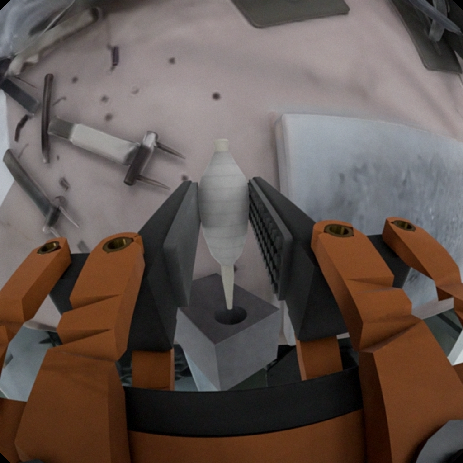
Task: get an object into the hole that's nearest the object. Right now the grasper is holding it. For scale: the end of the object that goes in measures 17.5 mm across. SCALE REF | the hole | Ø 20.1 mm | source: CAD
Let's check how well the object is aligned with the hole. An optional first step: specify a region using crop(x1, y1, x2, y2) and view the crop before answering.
crop(130, 160, 340, 370)
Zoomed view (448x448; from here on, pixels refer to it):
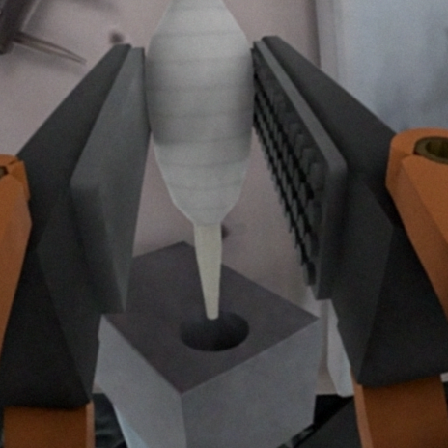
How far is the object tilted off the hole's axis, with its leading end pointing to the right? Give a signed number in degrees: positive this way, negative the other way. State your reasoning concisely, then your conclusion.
Leading end at (212,316)
50 mm back along its center line: (202,132)
If it were straight, that would be at (202,132)
The difference has a component of 0.0 px to the right
At about 4.36 px/mm, that's 0.0 / 4.36 = 0.0 mm
Its back end leans asin(0.0 / 50) = 0° that way
So: 0
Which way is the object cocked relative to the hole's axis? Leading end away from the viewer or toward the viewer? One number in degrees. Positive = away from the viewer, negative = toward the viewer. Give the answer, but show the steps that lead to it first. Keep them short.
Leading end at (212,316)
50 mm back along its center line: (202,132)
If it were straight, that would be at (202,132)
The difference has a component of 0.2 px away from the viewer
At about 0.92 px/mm, that's 0.2 / 0.92 = 0.2 mm
Its back end leans asin(0.2 / 50) = 0° that way
So: 0
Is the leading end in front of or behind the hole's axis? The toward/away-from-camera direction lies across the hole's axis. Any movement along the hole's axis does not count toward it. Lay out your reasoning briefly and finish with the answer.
Leading end at (212,316), hole at (213,329)
Gap along the axis ≈ 6.8 mm
Pushed straight in, it lands at (213,336)
Its miss has a component of 6.3 px toward the viewer
Scale that way ≈ 2.11 px/mm
Offset = 6.3 / 2.11 = 3.0 mm
So: In front
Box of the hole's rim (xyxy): [178, 310, 249, 351]
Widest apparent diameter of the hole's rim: 71 px
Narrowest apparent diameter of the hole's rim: 41 px
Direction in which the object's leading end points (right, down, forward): [0.04, 0.97, 0.25]
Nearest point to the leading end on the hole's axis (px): (212,310)
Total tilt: 0 degrees
